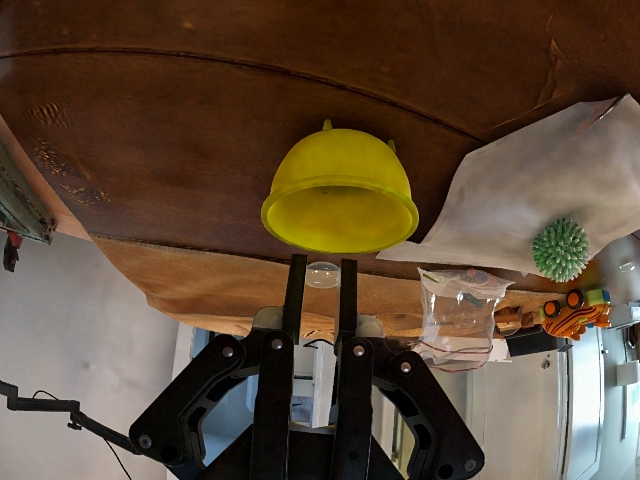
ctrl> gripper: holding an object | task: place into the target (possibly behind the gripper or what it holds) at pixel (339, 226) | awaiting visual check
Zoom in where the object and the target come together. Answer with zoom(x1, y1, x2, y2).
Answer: zoom(220, 70, 480, 330)
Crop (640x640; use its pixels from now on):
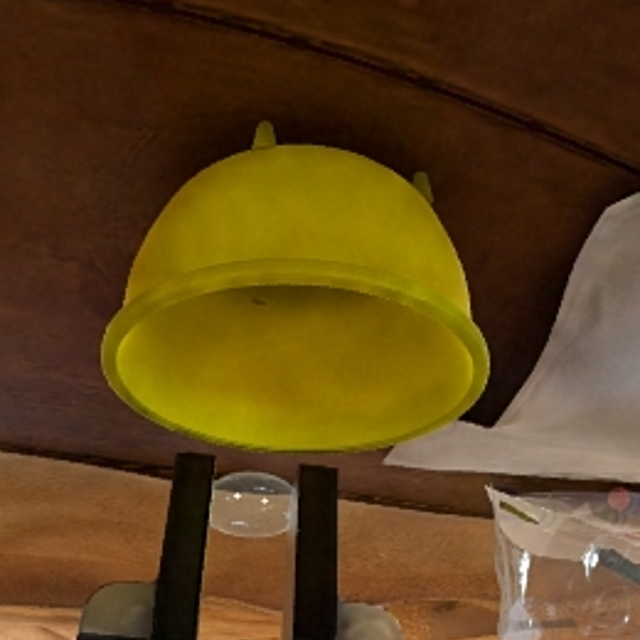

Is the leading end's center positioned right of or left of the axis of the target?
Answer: left

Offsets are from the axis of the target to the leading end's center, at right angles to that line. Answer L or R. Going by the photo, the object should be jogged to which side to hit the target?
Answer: R

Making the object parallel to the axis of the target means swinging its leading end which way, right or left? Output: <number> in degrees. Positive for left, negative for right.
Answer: -1

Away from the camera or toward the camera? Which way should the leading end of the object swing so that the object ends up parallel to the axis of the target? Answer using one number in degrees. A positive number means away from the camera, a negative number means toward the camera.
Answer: -10

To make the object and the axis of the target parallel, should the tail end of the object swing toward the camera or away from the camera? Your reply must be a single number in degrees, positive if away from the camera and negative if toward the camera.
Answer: 10

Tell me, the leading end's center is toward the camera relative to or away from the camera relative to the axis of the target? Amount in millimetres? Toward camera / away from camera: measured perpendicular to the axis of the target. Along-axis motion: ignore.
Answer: away, 34 mm

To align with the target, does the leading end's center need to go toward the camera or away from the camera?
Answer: toward
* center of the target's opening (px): (294, 386)
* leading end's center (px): (252, 481)
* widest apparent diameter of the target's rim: 356 px
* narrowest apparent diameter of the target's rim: 164 px
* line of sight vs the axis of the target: 63 deg
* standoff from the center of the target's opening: 4 mm
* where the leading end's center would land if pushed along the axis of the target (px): (253, 462)
